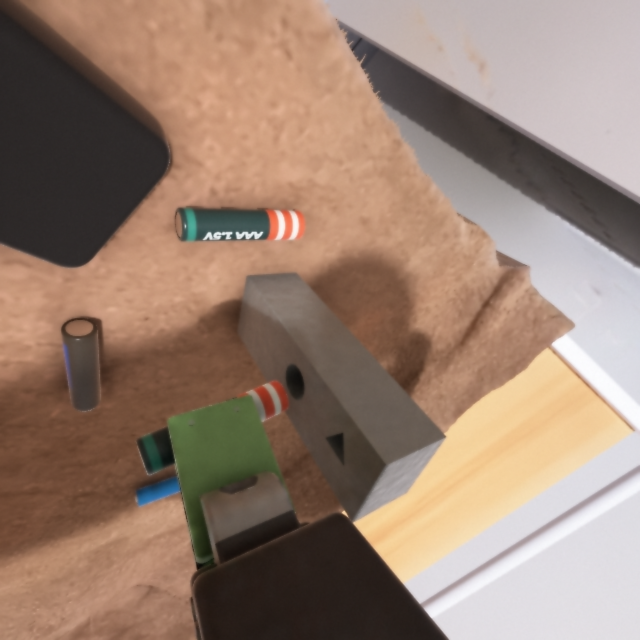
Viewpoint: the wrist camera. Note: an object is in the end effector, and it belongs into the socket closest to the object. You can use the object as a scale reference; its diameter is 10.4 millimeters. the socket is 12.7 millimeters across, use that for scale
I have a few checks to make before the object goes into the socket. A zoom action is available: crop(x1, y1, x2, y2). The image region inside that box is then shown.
crop(240, 350, 340, 450)
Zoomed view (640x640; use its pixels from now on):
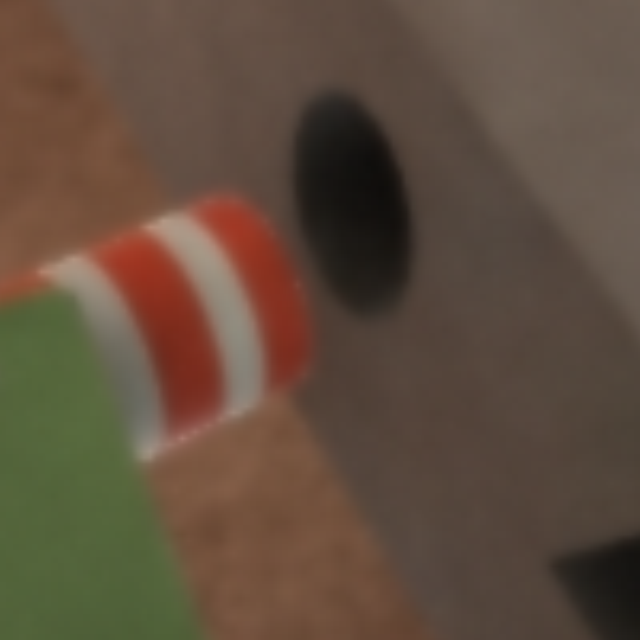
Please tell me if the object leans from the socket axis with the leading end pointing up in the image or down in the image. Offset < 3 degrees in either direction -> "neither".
Up
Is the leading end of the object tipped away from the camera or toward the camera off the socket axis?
Toward
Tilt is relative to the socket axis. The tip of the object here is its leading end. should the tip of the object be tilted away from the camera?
yes
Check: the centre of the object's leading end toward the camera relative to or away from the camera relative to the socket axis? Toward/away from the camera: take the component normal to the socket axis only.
Toward
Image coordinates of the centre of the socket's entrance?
[350, 205]
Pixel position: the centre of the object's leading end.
[281, 279]
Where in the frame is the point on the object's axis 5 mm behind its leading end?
[195, 317]
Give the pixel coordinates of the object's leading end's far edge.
[244, 286]
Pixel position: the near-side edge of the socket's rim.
[405, 189]
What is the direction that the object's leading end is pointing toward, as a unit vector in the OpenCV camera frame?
[0.81, -0.28, 0.52]
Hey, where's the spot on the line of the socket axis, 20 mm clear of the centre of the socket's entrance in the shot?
[3, 292]
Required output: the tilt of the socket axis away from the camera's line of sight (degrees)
62 degrees
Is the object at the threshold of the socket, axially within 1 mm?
No
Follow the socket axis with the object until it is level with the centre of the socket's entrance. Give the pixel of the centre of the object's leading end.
[392, 249]
